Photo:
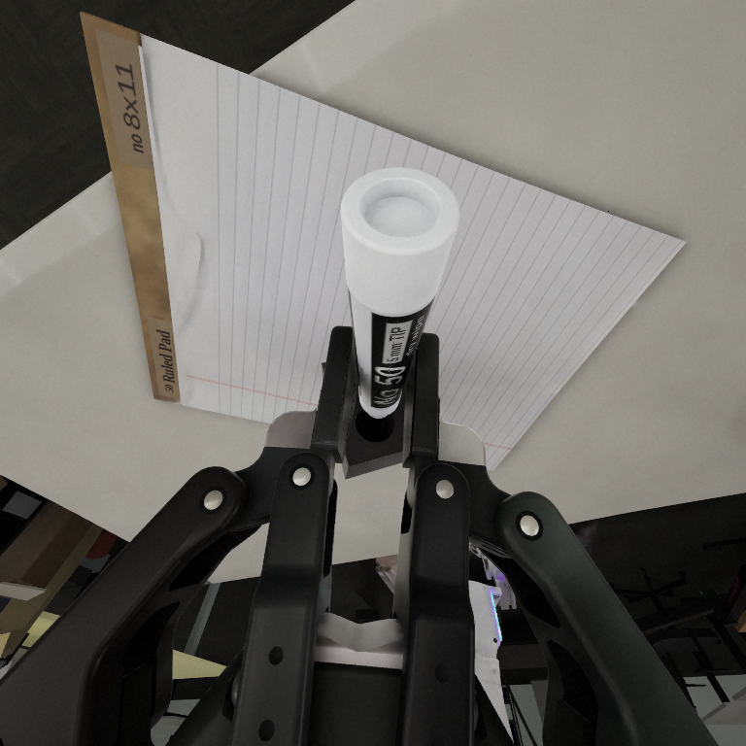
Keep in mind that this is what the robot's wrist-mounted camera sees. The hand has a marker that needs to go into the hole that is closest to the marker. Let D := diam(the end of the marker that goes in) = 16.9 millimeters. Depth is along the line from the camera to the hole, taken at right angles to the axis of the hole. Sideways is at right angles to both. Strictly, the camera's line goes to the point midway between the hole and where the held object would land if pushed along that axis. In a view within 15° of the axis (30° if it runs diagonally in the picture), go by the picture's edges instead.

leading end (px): (378, 405)
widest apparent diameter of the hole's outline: 40 px
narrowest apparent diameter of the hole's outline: 38 px
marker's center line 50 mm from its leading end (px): (383, 359)
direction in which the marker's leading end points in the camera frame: [-0.02, 0.38, 0.92]
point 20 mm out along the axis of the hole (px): (381, 407)
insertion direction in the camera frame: [-0.12, 0.45, 0.89]
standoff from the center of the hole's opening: 9.8 mm
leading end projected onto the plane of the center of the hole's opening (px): (375, 412)
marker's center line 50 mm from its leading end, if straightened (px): (399, 349)
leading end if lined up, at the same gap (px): (377, 415)
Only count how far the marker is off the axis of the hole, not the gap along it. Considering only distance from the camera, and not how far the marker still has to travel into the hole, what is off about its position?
It is too far from the camera
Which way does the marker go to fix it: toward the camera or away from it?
Toward the camera, 4.6 mm.
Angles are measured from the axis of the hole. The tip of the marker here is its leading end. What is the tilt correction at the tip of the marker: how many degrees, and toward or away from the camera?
6° toward the camera
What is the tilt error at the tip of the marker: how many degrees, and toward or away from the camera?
6° away from the camera
